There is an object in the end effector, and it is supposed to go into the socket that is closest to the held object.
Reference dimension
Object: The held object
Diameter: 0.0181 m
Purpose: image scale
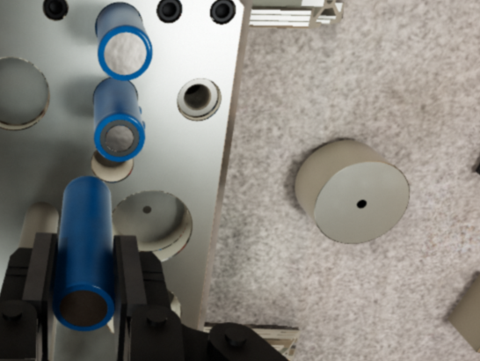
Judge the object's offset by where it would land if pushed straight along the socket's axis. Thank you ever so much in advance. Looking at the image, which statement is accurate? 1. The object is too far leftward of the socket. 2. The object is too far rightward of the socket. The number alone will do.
1
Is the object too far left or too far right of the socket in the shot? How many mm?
Left, 10.9 mm
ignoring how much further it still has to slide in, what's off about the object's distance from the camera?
it's too close
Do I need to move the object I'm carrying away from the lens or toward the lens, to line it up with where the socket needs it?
I need to move it away from the lens.
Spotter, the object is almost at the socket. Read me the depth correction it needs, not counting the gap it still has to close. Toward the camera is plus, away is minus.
-4.3 mm
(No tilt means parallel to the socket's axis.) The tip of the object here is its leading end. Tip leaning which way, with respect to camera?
Toward the camera.
